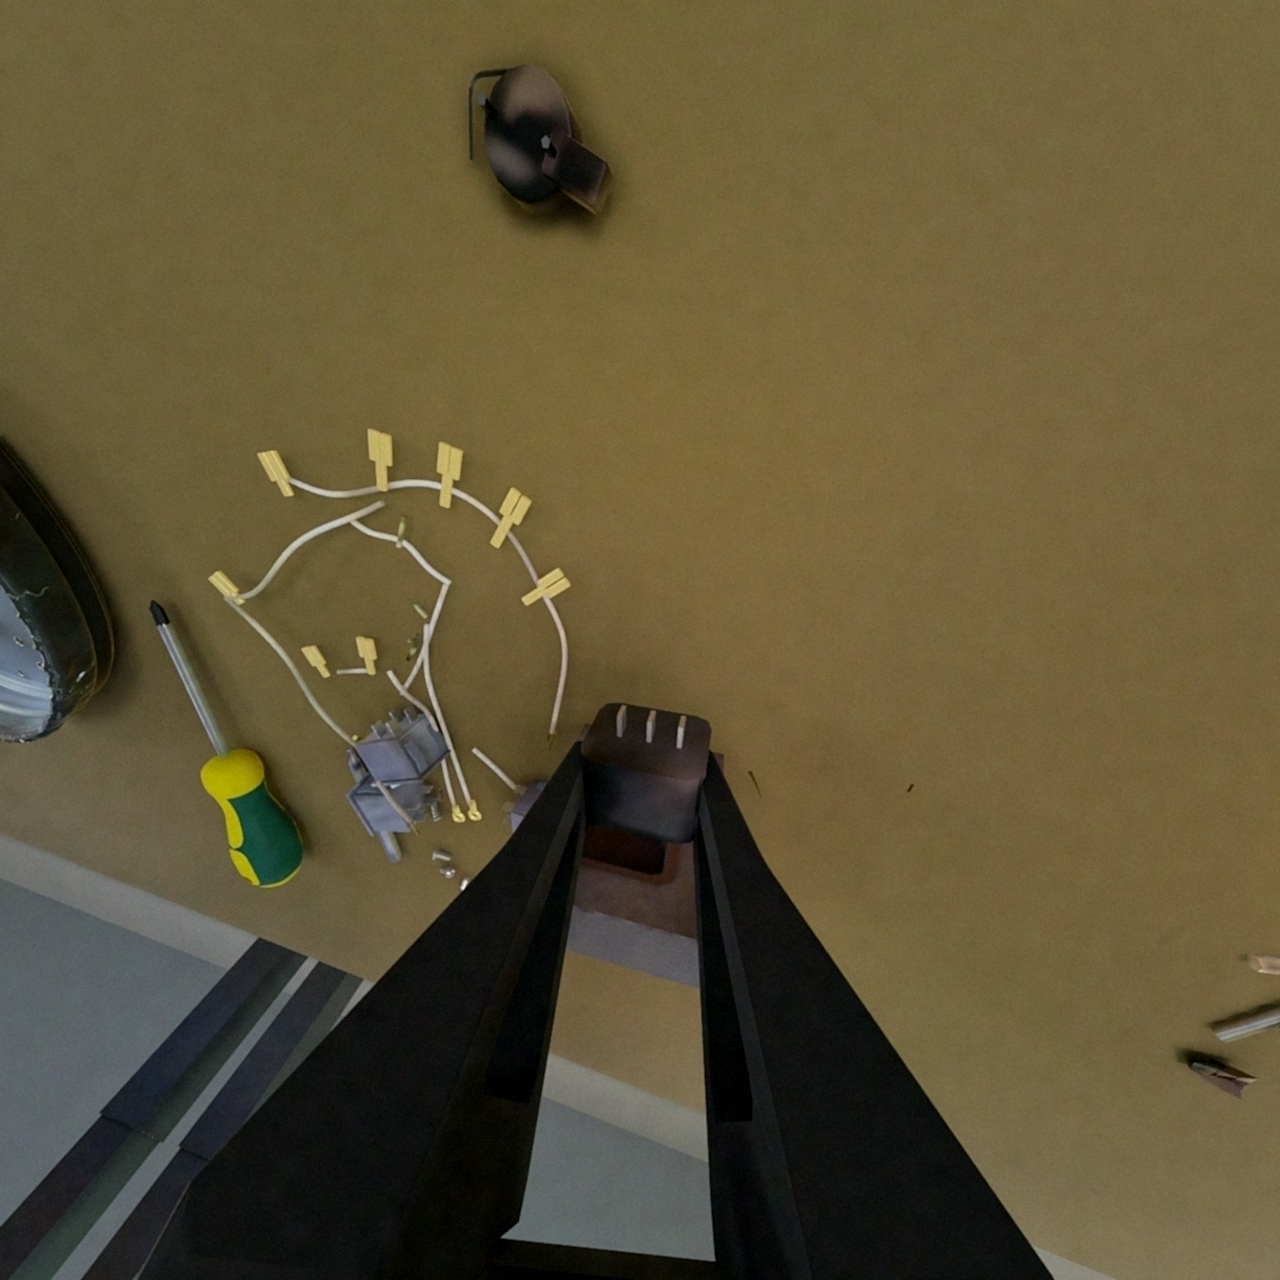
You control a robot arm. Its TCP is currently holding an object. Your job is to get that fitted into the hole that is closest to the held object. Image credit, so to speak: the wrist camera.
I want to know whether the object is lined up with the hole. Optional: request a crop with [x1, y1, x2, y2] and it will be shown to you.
[360, 580, 820, 1040]
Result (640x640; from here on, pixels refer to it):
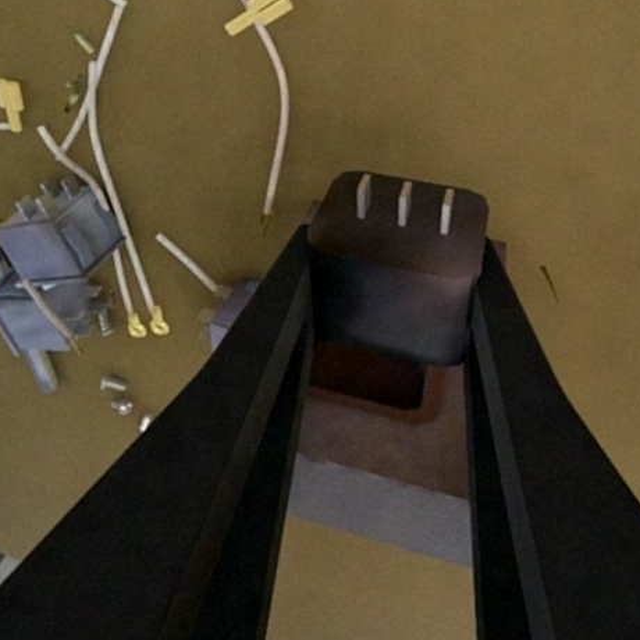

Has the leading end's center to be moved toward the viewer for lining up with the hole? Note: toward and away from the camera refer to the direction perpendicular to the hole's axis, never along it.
No

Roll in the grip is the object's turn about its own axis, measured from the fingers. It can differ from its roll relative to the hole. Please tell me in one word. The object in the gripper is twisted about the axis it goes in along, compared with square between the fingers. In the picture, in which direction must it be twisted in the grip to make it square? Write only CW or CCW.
CCW

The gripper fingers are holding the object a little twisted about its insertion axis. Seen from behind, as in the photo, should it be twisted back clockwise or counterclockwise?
Counterclockwise

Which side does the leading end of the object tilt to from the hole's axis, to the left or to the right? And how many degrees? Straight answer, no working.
5.5° right

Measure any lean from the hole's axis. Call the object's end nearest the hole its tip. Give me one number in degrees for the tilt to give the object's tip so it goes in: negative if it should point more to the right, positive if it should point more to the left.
+5.5°

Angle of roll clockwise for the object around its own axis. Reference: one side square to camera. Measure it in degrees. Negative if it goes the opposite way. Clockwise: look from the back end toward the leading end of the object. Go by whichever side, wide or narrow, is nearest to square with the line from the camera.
11.4

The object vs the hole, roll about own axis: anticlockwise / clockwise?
Clockwise
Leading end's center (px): (397, 304)
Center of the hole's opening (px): (367, 350)
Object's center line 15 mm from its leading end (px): (399, 245)
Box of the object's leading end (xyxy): [305, 248, 480, 373]
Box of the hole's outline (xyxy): [288, 296, 436, 415]
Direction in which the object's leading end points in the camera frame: [-0.02, 0.87, 0.50]

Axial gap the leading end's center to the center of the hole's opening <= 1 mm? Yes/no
No
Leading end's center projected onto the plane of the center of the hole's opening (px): (377, 414)
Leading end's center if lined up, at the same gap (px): (383, 242)
